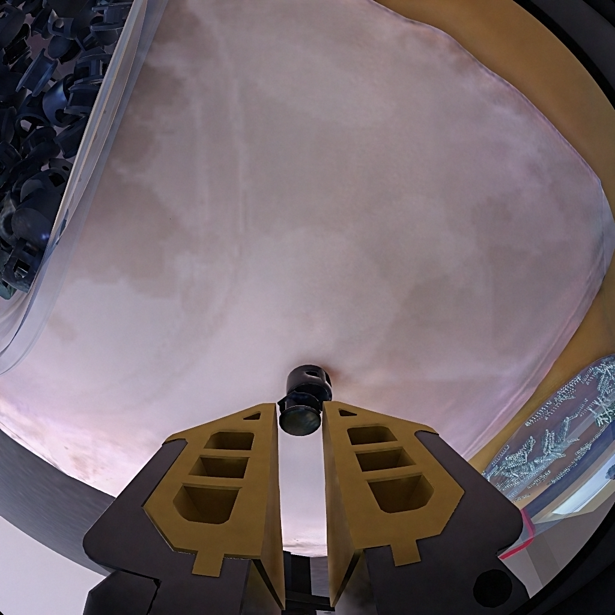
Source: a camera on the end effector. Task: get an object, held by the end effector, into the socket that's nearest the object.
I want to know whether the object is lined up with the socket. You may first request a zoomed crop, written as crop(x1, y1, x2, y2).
crop(260, 340, 360, 440)
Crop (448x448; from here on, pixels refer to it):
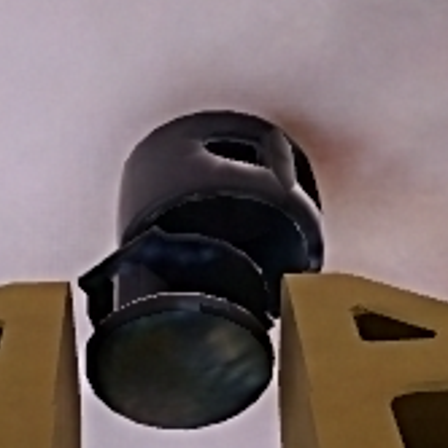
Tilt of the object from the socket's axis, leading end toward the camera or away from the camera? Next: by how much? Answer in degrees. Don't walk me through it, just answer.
toward, 1 degree
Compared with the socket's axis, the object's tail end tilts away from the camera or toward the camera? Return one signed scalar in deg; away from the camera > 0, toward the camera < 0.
1
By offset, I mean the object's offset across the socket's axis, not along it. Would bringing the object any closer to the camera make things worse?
Yes
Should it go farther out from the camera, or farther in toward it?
Farther out from the camera, 2 mm.
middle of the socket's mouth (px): (221, 264)
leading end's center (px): (177, 297)
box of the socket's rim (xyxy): [136, 198, 306, 324]
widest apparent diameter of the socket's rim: 171 px
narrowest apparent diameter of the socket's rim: 125 px
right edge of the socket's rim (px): (308, 259)
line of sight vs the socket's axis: 41 degrees
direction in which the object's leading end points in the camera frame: [-0.05, -0.42, 0.90]
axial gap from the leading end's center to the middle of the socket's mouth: 6 mm
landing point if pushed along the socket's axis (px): (175, 242)
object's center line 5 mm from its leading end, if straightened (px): (178, 345)
